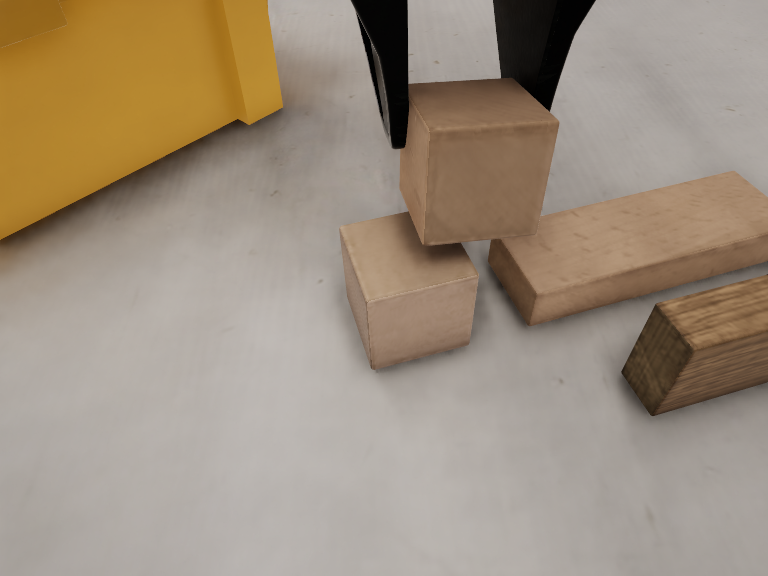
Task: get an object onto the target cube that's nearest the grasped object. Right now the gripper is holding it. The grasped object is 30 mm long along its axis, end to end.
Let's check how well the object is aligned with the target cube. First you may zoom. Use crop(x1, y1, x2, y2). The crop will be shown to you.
crop(270, 0, 670, 400)
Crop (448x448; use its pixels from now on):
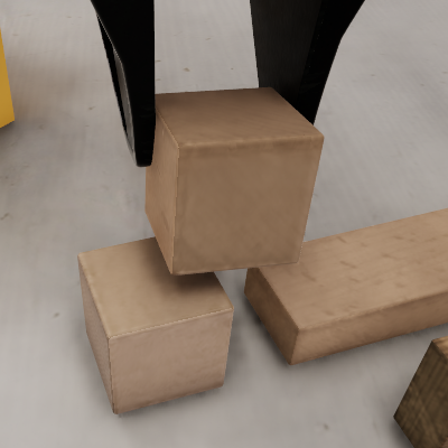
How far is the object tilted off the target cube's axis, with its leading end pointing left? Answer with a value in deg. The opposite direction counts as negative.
1
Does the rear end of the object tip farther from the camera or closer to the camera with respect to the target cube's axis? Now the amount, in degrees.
farther, 9°
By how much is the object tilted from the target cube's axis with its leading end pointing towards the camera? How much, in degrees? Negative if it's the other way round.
9
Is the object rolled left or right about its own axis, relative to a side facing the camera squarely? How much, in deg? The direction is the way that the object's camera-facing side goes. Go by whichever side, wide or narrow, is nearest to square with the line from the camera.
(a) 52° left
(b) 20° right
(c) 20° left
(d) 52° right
b
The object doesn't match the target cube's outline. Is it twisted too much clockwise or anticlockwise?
clockwise
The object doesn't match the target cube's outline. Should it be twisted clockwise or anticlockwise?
anticlockwise
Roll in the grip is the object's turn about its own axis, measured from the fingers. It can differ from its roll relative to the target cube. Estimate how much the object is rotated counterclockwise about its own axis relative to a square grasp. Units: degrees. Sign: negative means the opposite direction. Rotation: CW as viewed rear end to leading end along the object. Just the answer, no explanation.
-1
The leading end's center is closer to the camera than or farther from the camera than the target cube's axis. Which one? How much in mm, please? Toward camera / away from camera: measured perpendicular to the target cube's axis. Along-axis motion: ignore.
farther, 10.3 mm
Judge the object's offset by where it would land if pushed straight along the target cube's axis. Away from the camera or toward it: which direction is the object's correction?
Toward the camera.
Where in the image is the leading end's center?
(217, 237)
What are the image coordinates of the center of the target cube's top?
(152, 278)
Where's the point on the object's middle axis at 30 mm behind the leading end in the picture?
(230, 112)
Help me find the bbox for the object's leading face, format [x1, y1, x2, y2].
[144, 203, 299, 277]
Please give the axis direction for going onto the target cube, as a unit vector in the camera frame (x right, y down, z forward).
[0.03, 0.67, 0.74]
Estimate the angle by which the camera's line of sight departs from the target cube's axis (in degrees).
46°
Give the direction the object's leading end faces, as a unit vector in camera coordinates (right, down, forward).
[0.00, 0.78, 0.62]
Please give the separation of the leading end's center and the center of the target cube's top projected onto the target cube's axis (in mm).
4.7 mm
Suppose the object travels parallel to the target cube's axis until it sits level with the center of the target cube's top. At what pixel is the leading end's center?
(215, 251)
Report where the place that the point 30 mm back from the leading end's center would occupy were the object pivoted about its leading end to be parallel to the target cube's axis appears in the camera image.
(228, 123)
